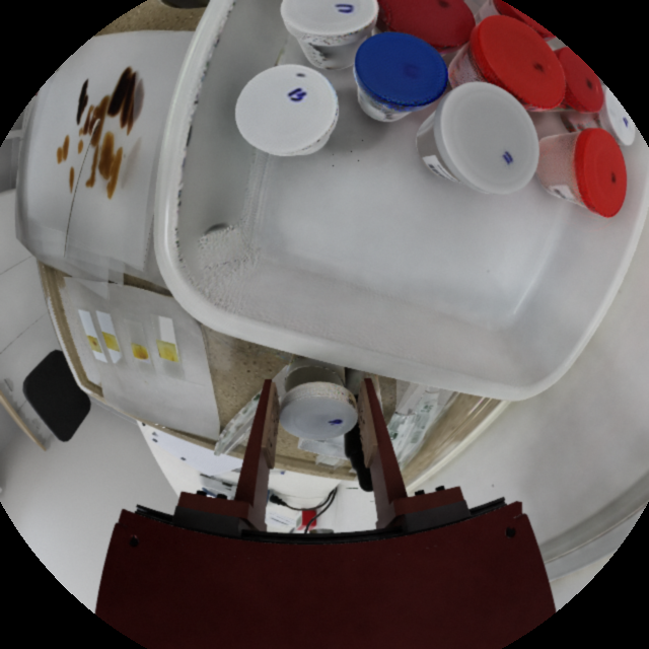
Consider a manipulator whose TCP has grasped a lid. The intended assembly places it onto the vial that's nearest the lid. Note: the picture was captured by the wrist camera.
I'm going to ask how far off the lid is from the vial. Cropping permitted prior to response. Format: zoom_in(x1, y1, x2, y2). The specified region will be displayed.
zoom_in(230, 290, 390, 450)
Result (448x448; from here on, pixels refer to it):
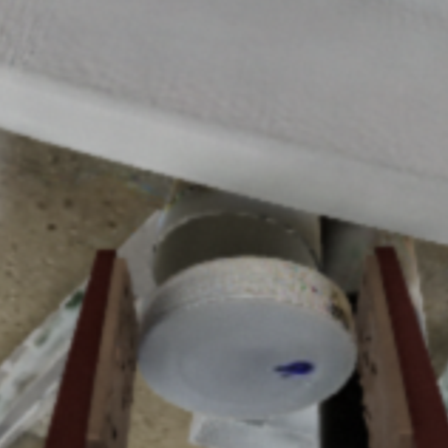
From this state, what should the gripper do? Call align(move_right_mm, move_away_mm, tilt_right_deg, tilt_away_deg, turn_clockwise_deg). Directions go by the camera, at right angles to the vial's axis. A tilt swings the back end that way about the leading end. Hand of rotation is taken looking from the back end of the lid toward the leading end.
align(-3.6, 5.5, -5, -2, 0)
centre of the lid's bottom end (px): (246, 327)
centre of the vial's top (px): (234, 275)
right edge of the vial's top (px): (321, 283)
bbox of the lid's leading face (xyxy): [139, 255, 352, 384]
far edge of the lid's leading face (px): (239, 384)
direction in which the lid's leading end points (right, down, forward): [-0.04, -0.56, 0.83]
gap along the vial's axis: 2.0 cm
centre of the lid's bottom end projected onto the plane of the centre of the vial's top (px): (252, 259)
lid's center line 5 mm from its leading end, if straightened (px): (244, 346)
